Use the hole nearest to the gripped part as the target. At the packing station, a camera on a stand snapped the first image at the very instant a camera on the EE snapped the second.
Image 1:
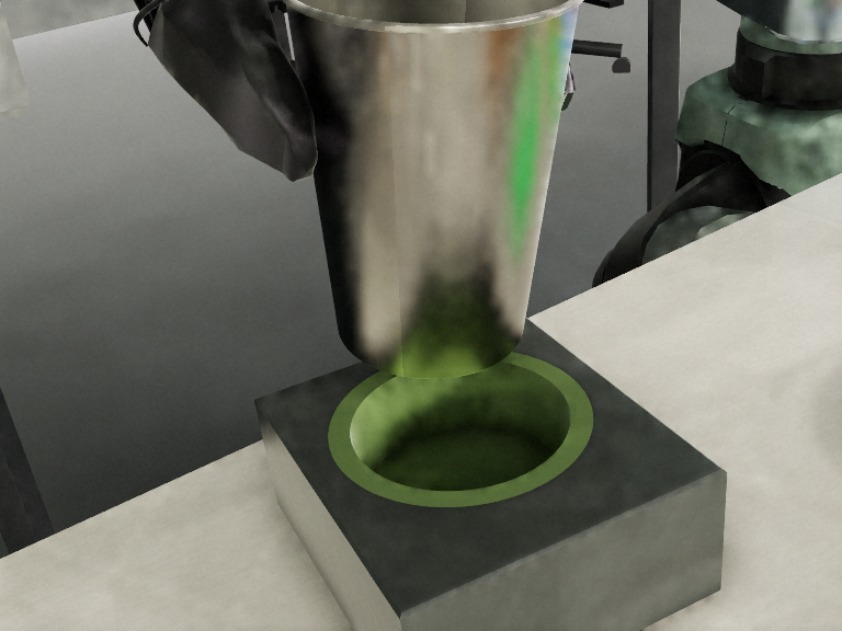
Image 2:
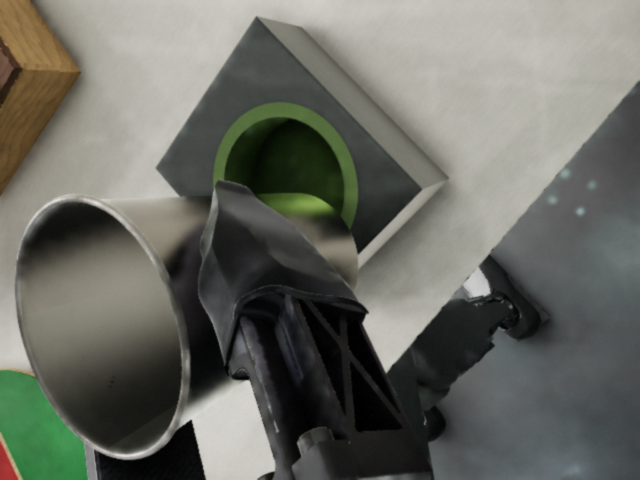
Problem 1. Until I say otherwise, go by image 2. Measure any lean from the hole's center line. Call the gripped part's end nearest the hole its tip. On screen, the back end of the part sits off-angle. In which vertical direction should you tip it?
Down
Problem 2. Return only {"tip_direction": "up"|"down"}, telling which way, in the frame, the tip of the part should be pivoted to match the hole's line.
{"tip_direction": "up"}
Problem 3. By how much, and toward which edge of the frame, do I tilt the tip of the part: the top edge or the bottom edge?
3° toward the top edge
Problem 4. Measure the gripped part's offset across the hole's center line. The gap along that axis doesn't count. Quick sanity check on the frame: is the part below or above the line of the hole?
Below
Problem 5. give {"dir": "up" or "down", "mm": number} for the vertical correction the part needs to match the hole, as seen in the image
{"dir": "up", "mm": 25.3}
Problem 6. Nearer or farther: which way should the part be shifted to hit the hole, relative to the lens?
Farther
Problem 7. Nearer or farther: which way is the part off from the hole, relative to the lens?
Nearer
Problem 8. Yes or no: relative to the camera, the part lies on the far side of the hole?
No
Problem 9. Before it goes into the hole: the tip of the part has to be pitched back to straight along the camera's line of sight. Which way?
Away from the lens
